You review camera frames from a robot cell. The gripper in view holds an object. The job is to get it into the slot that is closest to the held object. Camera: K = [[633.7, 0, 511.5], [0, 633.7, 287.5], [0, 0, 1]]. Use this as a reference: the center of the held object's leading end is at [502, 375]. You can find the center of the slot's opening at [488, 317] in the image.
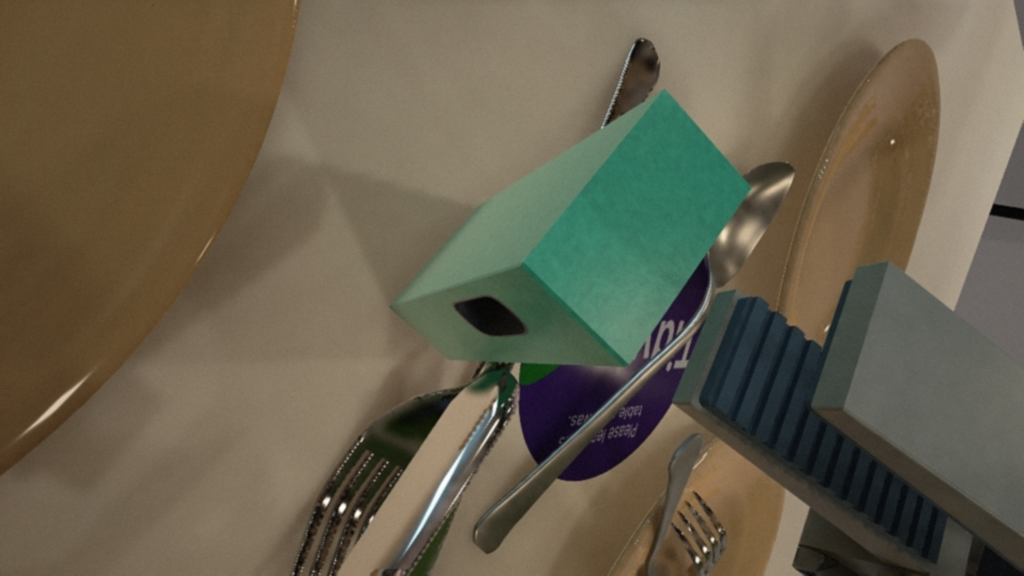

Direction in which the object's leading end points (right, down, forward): [0.52, -0.72, 0.45]
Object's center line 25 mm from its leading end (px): [419, 500]

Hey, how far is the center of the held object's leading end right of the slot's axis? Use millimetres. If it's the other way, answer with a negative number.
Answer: 8

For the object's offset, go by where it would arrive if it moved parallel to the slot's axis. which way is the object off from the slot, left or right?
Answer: right

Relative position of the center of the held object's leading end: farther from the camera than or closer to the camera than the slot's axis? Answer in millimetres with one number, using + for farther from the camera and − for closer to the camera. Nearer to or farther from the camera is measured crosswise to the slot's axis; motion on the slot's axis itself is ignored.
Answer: 3

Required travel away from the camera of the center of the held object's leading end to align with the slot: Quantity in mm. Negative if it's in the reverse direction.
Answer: -3
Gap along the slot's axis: 6 mm
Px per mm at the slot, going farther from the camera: 1.5
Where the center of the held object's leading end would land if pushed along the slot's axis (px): [522, 350]

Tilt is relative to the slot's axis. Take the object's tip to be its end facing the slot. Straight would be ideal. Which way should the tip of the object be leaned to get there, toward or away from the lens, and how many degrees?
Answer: Toward the lens, 8°

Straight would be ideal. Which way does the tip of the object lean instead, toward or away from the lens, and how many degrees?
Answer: Away from the lens, 8°

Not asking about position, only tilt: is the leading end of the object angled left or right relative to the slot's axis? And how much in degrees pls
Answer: Left, 3°
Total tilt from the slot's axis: 9°
